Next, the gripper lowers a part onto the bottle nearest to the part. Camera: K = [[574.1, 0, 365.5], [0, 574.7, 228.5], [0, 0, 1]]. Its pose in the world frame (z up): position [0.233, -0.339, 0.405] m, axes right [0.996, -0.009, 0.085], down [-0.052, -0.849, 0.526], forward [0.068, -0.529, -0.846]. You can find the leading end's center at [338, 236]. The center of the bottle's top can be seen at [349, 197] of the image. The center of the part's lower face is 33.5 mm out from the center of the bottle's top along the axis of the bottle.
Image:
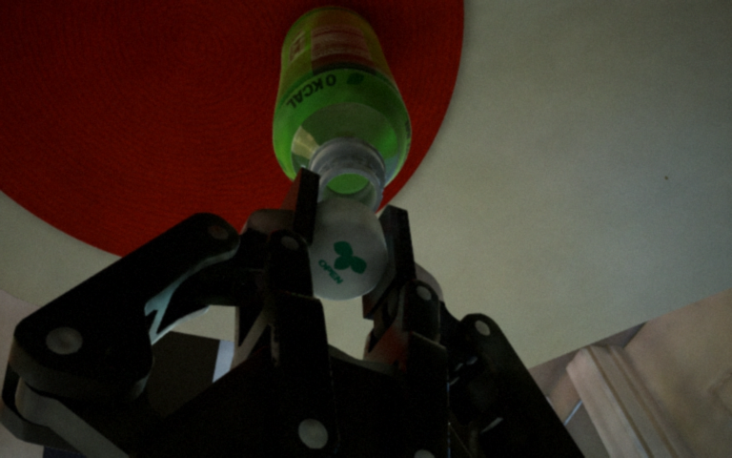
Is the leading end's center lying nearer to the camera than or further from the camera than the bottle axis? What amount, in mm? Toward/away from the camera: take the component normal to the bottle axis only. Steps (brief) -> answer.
Leading end at [338, 236], bottle at [349, 197]
Gap along the axis ≈ 33.5 mm
Pushed straight on, it lands at [334, 189]
Its miss has a component of 9.2 px nearer to the camera
Scale that way ≈ 2.28 px/mm
Offset = 9.2 / 2.28 = 4.0 mm
Answer: Nearer, 4.0 mm
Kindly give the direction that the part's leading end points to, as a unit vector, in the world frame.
[-0.02, -0.05, -1.00]
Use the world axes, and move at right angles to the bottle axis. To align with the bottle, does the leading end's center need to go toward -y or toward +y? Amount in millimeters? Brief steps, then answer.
Move to the right ≈ 5.6 mm, along [1.00, 0.06, 0.00]
Move further from the camera ≈ 4.0 mm, along [0.06, -1.00, 0.00]
y: 5.6 × 0.06 + 4.0 × -1.0 = -3.7 mm
Answer: -y, 3.7 mm
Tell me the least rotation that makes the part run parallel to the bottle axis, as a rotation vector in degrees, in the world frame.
[3, -1, 0]
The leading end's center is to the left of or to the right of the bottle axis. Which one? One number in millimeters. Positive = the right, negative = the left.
-5.6
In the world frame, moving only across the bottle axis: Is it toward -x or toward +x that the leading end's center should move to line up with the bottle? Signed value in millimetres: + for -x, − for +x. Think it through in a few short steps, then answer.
Move to the right ≈ 5.6 mm, along [1.00, 0.06, 0.00]
Move further from the camera ≈ 4.0 mm, along [0.06, -1.00, 0.00]
x: 5.6 × 1.0 + 4.0 × 0.06 = 5.8 mm
Answer: -5.8
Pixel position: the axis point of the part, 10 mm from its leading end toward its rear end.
[339, 251]
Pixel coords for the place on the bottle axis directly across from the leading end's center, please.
[355, 244]
